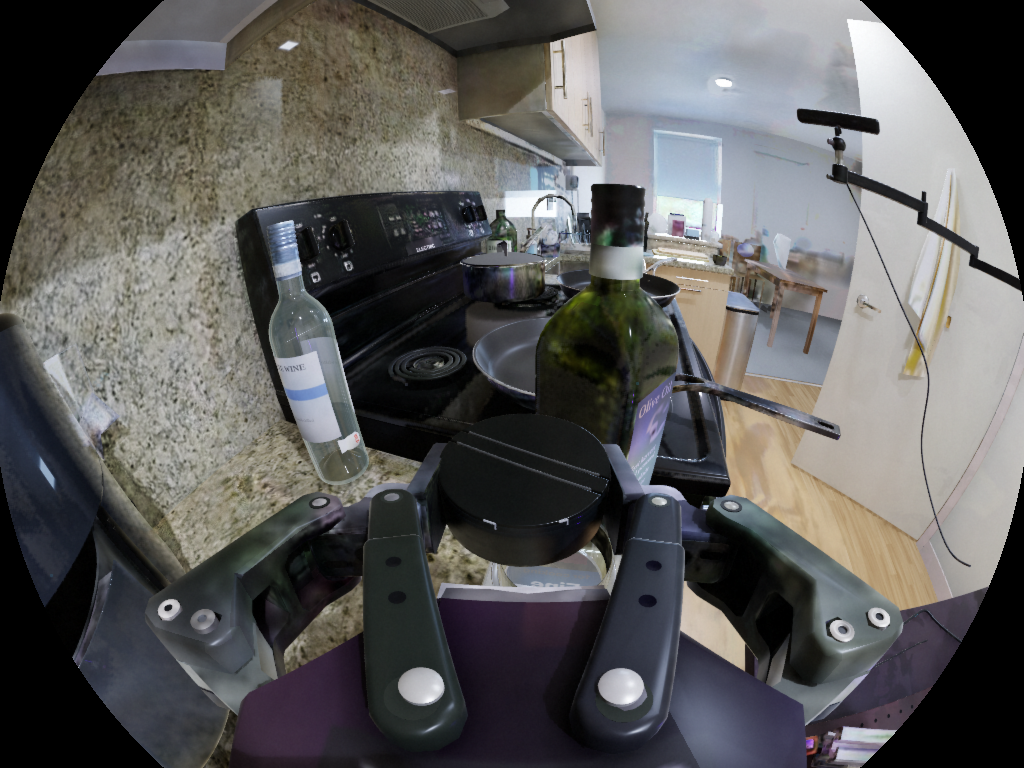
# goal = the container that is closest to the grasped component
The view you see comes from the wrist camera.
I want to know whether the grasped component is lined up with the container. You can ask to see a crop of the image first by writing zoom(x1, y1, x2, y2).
zoom(360, 420, 640, 700)
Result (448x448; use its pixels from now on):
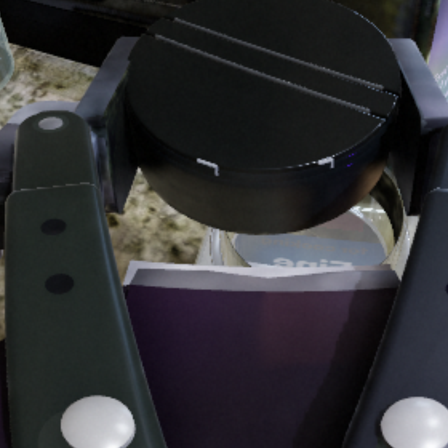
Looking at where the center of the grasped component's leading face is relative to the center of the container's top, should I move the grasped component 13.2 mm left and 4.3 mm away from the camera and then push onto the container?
Not yet. That move goes the wrong way. Shift the grasped component 13.2 mm right and 4.3 mm away from the camera. Then push it straight on.
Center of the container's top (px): (313, 208)
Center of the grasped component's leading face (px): (262, 131)
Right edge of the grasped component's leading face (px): (389, 134)
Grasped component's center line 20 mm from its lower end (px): (262, 61)
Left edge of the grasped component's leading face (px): (138, 122)
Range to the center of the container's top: 15.8 cm
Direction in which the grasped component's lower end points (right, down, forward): [0.02, 0.89, 0.46]
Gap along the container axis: 35.7 mm
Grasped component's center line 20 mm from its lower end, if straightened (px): (261, 63)
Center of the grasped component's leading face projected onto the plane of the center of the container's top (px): (263, 219)
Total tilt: 1°
